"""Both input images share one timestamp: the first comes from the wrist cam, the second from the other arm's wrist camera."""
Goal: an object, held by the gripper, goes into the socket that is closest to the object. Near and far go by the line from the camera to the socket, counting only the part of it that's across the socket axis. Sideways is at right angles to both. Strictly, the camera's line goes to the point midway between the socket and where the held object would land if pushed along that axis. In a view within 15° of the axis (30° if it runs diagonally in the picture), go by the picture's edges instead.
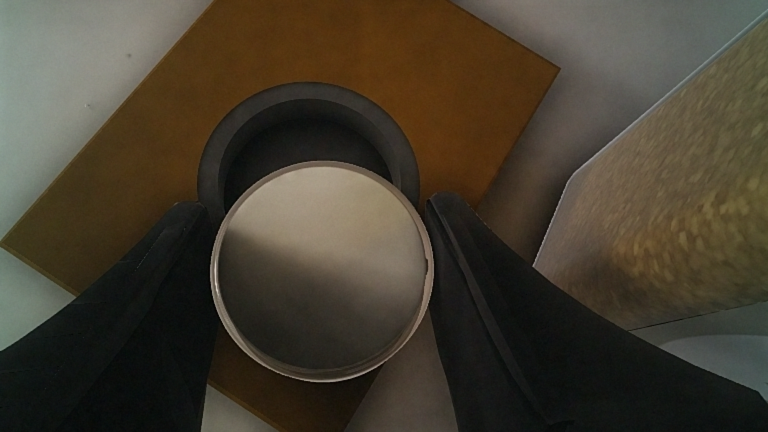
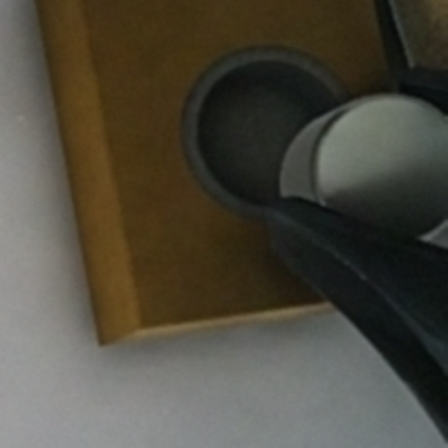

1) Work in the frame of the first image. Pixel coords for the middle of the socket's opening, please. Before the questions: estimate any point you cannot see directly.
(311, 180)
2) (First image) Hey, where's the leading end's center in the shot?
(325, 279)
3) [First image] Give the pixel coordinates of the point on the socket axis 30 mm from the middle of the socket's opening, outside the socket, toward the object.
(313, 121)
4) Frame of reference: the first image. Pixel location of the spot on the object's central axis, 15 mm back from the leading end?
(323, 265)
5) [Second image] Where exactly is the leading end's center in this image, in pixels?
(356, 184)
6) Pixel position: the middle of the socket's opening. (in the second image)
(271, 133)
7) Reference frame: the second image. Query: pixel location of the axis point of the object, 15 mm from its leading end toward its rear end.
(388, 171)
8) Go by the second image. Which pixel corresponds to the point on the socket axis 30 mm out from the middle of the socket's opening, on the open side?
(332, 95)
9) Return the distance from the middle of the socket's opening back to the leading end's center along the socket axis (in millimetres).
7 mm
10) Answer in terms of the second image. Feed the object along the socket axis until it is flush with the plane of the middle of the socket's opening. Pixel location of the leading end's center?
(342, 191)
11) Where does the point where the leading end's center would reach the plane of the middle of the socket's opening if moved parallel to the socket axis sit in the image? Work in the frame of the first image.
(324, 286)
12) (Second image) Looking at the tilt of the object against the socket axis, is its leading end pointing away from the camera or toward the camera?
away
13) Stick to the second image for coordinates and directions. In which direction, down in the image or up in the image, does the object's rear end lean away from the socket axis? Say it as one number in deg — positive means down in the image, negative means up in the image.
2
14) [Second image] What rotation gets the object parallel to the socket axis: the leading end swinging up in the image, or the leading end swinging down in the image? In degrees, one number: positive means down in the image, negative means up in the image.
2
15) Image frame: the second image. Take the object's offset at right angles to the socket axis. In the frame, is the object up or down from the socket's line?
It's down from the line in the frame.
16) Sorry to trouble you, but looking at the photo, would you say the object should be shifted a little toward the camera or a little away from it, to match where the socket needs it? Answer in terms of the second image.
toward
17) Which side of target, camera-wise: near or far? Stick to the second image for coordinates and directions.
Far.
